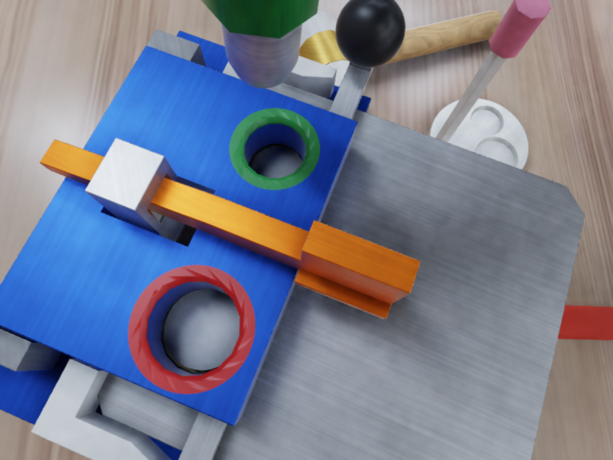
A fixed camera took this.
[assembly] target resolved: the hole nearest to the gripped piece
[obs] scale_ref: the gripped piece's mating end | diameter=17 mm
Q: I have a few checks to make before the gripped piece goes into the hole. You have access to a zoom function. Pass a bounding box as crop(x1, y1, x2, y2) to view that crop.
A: crop(110, 0, 430, 320)
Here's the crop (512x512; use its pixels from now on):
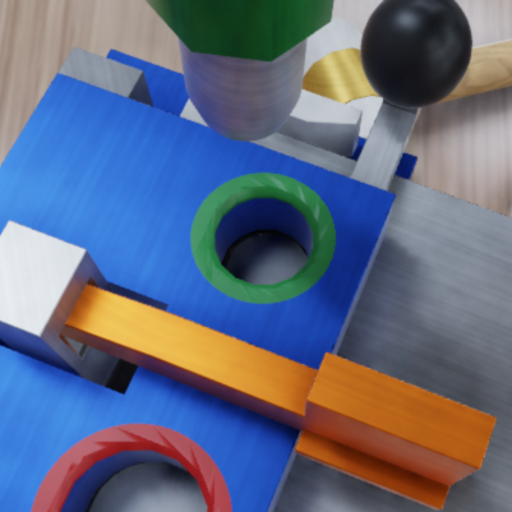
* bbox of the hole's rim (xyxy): [210, 189, 316, 285]
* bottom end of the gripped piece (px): (244, 100)
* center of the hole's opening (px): (263, 236)
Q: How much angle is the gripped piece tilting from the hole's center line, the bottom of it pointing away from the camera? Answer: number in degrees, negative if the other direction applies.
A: 3
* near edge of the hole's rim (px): (268, 285)
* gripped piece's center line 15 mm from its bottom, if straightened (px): (236, 24)
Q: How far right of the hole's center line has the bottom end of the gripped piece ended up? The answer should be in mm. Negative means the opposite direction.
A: -1
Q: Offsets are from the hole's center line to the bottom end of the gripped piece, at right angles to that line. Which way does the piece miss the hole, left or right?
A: left
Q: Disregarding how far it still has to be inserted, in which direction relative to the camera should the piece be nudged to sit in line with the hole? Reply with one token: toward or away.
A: toward
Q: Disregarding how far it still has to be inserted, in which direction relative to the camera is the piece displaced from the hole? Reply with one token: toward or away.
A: away
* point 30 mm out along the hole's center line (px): (254, 138)
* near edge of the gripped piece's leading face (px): (248, 144)
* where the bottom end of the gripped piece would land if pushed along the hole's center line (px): (254, 194)
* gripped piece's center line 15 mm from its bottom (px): (242, 29)
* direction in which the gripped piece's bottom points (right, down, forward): [-0.08, 0.24, 0.97]
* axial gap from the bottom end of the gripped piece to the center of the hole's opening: 27 mm
